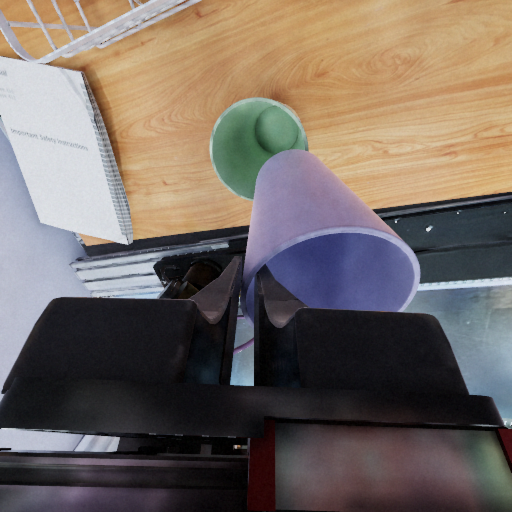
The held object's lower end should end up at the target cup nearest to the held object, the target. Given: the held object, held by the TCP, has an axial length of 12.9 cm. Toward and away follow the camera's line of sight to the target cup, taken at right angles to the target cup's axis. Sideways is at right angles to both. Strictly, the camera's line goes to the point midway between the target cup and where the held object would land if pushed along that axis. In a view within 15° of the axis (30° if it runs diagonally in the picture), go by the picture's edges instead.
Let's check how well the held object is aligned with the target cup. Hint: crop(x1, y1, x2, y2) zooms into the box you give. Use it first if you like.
crop(140, 50, 430, 340)
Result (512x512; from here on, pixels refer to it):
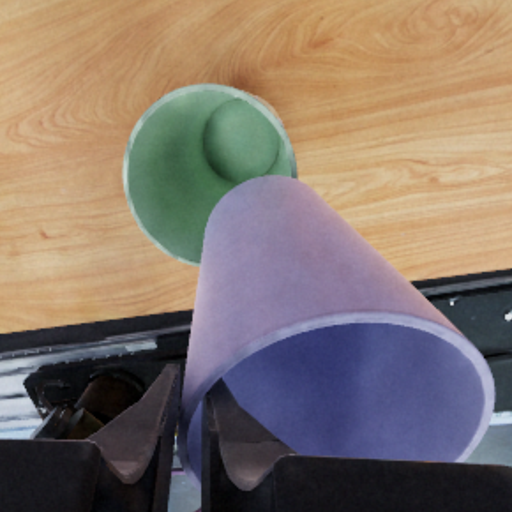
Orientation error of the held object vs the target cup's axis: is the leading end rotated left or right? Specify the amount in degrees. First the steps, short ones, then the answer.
Leading end at (266, 237)
50 mm back along its center line: (283, 292)
If it were straight, that would be at (255, 278)
The difference has a component of 32.3 px right
At about 2.45 px/mm, that's 32.3 / 2.45 = 13.2 mm
Its rear end leans asin(13.2 / 50) = 15° that way, so its leading end points left
Answer: left, 15°
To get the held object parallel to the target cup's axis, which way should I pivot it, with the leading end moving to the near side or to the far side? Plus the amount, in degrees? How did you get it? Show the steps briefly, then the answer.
Leading end at (266, 237)
50 mm back along its center line: (283, 292)
If it were straight, that would be at (255, 278)
The difference has a component of 0.8 px to the far side
At about 2.32 px/mm, that's 0.8 / 2.32 = 0.3 mm
Its rear end leans asin(0.3 / 50) = 0° that way
Answer: 0°
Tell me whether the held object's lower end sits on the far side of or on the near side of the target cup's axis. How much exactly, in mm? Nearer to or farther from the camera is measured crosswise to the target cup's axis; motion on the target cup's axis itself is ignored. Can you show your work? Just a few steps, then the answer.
Leading end at (266, 237), target cup at (207, 185)
Gap along the axis ≈ 12.6 mm
Pushed straight in, it lands at (268, 228)
Its miss has a component of 9.5 px to the far side
Scale that way ≈ 1.99 px/mm
Offset = 9.5 / 1.99 = 4.8 mm
Answer: far side, 4.8 mm
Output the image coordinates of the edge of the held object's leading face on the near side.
(298, 179)
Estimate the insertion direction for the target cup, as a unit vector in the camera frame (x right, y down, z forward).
[0.20, -0.55, 0.81]
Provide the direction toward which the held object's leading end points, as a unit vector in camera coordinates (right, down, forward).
[-0.04, -0.65, 0.76]
